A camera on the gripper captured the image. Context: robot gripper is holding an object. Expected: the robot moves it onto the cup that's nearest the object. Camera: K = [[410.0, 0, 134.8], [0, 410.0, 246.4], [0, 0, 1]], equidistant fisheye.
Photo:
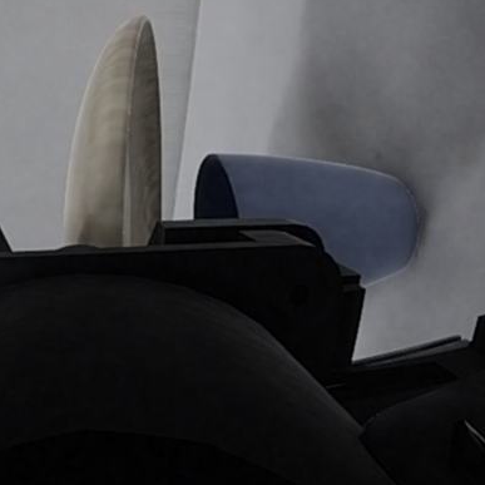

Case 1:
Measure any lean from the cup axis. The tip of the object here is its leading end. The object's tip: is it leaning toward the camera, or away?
toward
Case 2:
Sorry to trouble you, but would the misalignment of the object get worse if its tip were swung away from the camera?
No
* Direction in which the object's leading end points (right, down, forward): [0.99, 0.03, -0.10]
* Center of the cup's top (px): x=213, y=237
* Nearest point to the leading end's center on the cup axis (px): x=152, y=242
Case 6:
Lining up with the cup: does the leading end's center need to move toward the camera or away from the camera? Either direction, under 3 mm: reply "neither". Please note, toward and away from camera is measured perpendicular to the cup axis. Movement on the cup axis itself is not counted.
neither
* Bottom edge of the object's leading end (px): x=145, y=442
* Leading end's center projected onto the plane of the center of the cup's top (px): x=213, y=237
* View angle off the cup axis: 74°
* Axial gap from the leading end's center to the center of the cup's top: 28.8 mm
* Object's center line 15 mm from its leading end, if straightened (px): x=119, y=244
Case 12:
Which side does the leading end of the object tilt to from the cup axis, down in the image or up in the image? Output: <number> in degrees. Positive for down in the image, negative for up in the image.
6
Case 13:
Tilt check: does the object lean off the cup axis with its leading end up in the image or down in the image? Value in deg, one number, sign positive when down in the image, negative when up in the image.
6
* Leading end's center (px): x=152, y=242
